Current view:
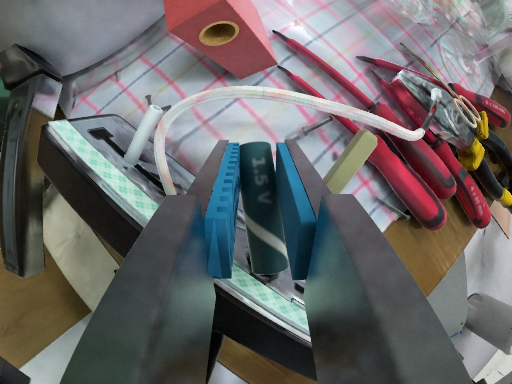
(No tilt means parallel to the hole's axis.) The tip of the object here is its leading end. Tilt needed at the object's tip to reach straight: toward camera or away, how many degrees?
Toward, 5°
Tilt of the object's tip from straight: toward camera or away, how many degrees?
Away, 5°
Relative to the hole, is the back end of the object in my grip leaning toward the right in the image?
No
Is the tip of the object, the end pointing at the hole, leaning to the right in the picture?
Yes
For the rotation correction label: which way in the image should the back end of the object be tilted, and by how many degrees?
Right, 7°
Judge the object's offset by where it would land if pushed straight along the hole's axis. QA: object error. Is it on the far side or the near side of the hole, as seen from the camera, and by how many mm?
Near side, 1.7 mm
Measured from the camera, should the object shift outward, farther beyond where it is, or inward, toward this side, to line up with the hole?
Outward
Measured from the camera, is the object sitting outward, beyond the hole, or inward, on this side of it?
Inward
